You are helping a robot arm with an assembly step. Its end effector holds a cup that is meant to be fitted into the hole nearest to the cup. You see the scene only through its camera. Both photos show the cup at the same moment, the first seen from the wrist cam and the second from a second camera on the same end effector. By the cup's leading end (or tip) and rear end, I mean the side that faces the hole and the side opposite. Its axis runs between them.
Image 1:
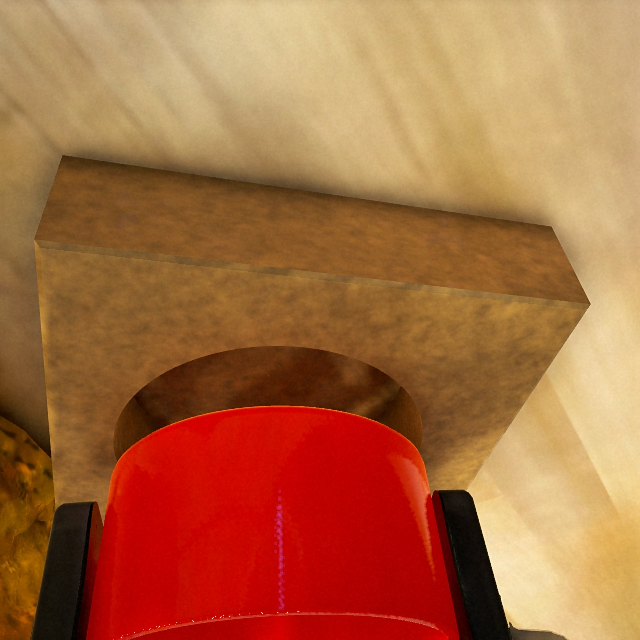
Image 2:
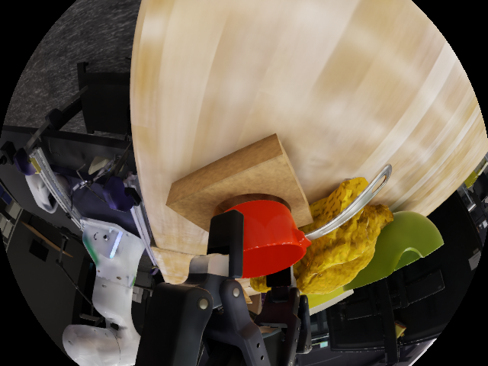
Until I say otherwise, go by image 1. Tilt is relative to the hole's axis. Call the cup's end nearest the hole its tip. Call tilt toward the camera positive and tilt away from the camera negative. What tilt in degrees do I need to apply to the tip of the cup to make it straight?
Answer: -9°

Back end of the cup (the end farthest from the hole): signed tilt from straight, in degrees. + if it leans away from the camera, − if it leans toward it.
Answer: 9°
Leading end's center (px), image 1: (270, 476)
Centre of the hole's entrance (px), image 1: (271, 449)
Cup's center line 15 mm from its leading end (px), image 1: (272, 552)
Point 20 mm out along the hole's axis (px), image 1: (274, 540)
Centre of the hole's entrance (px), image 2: (252, 217)
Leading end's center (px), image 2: (252, 224)
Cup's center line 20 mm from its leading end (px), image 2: (258, 248)
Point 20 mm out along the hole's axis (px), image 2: (253, 241)
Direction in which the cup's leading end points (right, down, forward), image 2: [-0.16, -0.67, 0.72]
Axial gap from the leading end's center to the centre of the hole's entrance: 6 mm
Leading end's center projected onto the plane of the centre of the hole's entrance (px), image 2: (252, 217)
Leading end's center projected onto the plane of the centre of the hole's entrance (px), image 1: (269, 449)

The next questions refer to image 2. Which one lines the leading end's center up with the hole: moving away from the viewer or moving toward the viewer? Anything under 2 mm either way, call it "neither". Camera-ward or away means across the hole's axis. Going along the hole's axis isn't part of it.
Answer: neither
